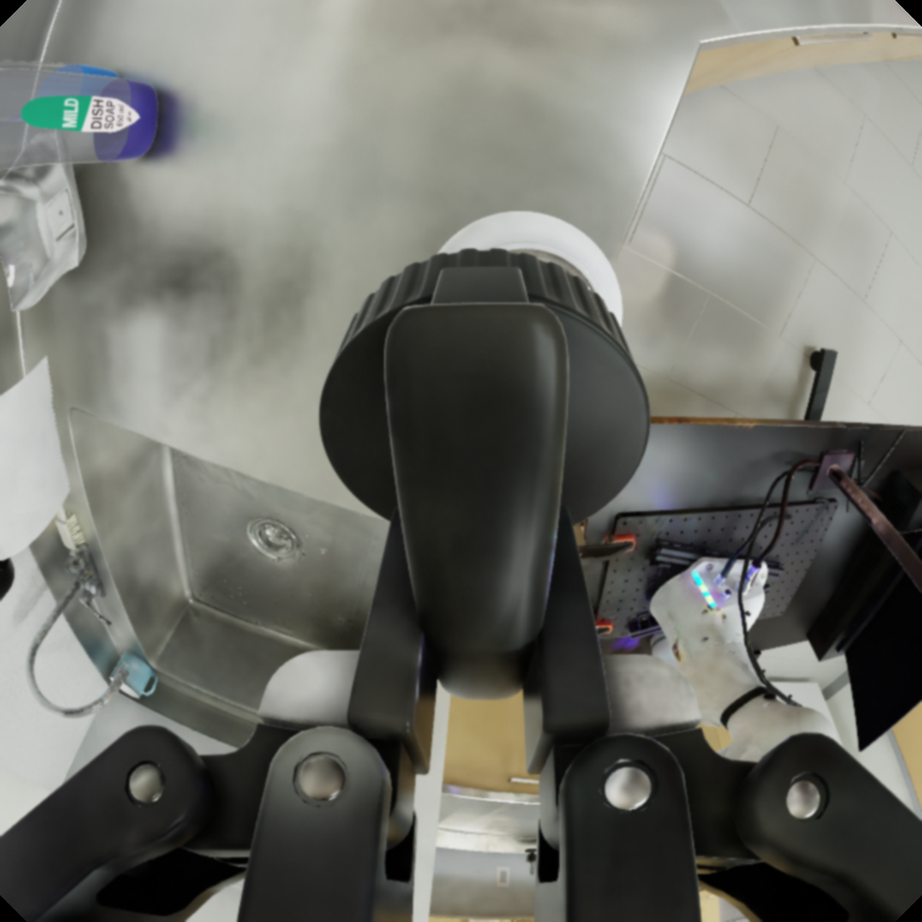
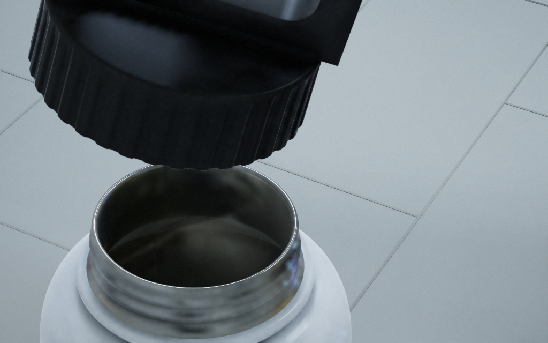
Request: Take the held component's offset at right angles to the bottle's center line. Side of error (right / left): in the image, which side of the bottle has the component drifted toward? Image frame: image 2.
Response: Left
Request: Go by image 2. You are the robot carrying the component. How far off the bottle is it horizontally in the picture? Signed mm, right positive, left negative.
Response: -6 mm
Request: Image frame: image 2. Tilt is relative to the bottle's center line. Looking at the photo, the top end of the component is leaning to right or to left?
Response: right
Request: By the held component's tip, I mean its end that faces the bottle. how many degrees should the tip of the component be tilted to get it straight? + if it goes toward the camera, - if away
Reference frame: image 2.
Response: +2.2°
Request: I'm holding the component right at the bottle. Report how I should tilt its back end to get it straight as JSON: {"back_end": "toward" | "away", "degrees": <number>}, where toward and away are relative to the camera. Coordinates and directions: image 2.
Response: {"back_end": "away", "degrees": 2.2}
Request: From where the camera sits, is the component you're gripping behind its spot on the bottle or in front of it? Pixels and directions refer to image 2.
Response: In front
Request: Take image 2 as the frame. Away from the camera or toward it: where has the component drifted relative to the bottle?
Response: Toward it
